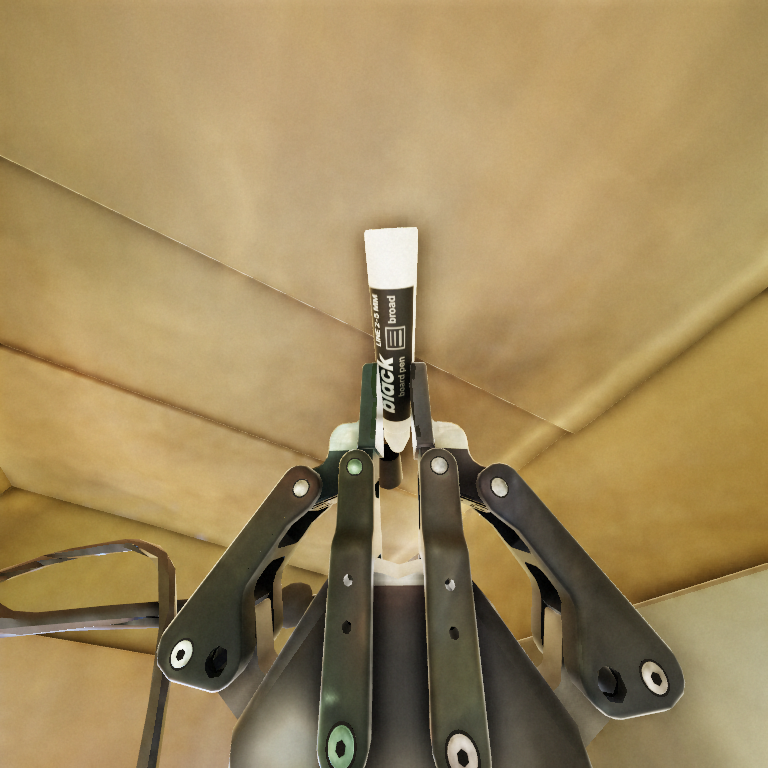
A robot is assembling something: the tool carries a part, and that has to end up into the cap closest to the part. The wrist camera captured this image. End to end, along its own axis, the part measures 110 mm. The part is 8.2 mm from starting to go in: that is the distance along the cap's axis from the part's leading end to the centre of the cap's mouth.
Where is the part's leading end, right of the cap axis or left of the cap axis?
right
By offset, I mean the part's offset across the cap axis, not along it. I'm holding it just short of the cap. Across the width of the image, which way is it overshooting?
To the right.
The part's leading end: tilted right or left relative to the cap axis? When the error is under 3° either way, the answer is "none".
none
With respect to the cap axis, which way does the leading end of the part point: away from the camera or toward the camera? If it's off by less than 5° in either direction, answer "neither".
neither
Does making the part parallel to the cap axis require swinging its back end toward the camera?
no
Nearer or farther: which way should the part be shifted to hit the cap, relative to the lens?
Farther
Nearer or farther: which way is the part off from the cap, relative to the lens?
Nearer
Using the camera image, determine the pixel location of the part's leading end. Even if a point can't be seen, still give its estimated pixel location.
(397, 447)
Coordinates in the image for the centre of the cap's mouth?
(387, 452)
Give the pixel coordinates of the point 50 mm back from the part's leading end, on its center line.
(395, 376)
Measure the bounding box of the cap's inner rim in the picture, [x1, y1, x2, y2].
[376, 444, 399, 461]
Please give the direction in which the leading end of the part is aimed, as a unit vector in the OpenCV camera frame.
[0.05, 0.83, 0.56]
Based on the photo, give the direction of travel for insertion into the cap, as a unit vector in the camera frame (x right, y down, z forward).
[0.03, 0.86, 0.50]
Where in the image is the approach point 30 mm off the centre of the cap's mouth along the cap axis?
(386, 414)
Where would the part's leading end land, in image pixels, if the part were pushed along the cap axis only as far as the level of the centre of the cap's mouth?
(397, 456)
